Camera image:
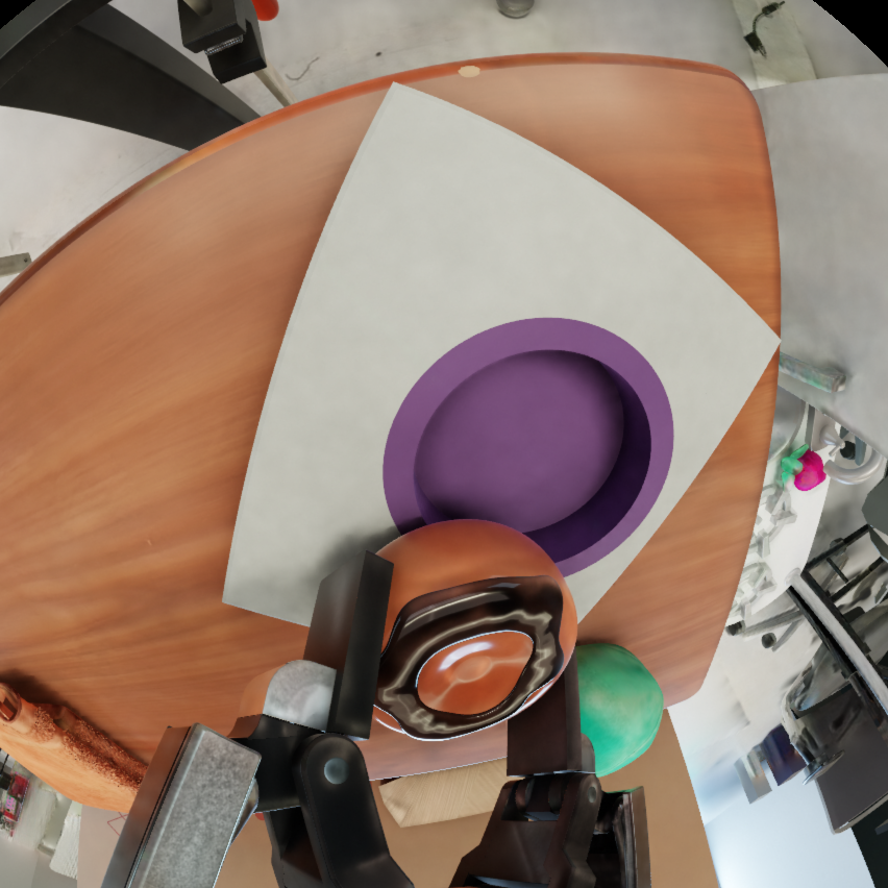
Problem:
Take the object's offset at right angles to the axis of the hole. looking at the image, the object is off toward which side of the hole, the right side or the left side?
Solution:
the left side
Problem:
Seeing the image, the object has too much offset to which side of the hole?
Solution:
The left
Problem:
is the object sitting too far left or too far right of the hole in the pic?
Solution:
too far left
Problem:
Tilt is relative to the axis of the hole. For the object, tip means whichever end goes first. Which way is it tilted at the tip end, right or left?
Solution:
left
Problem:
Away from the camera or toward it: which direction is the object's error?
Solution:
Away from the camera.
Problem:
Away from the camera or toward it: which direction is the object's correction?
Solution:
Toward the camera.
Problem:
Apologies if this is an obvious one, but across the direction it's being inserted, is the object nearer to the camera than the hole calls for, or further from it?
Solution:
further
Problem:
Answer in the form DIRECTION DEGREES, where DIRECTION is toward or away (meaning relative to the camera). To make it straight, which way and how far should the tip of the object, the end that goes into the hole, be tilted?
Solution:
toward 3
